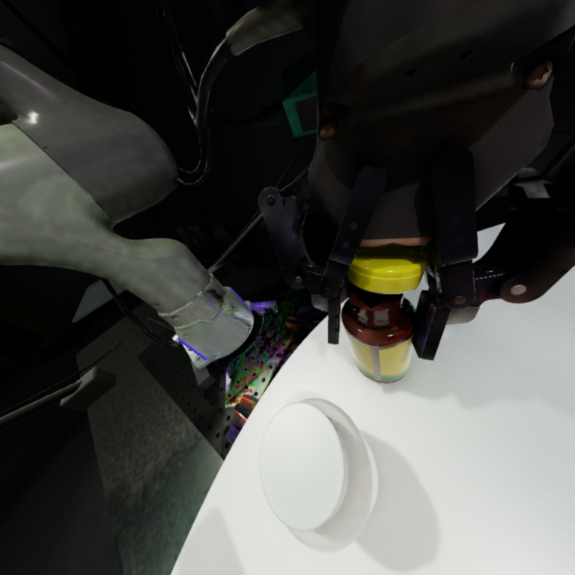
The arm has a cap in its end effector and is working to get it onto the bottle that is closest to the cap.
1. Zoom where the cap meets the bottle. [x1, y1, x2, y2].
[330, 210, 450, 330]
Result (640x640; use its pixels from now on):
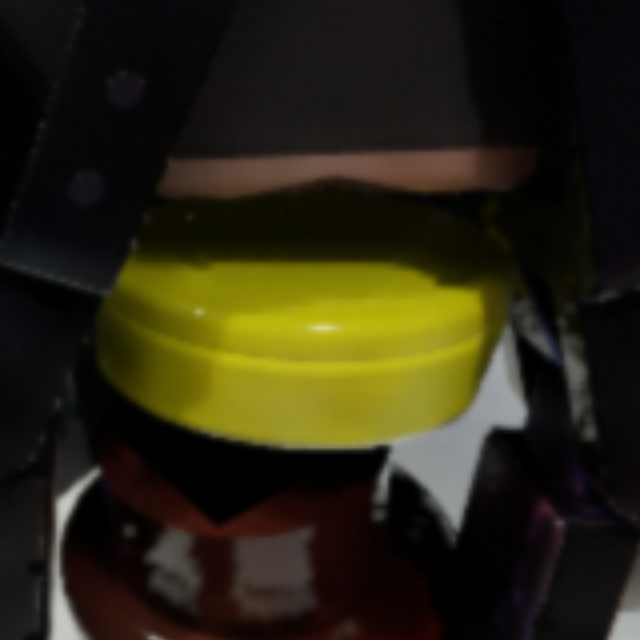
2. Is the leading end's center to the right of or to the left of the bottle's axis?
right
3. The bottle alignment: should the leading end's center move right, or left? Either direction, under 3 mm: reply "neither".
left
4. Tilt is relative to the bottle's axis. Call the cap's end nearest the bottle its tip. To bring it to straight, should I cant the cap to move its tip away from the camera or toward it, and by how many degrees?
Tip away from the camera, 14.3°
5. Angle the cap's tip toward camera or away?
away
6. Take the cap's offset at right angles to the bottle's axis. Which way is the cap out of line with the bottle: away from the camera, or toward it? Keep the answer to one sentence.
It is out of line away from the camera.
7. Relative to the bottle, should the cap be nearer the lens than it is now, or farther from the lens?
Nearer
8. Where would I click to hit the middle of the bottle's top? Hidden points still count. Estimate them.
[232, 433]
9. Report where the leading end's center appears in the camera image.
[272, 355]
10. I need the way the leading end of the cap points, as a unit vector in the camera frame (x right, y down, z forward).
[0.14, 0.84, 0.52]
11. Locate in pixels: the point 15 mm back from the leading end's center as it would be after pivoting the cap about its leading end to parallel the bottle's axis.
[268, 254]
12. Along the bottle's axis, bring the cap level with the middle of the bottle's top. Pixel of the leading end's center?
[274, 402]
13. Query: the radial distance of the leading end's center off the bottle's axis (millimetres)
6.9 mm
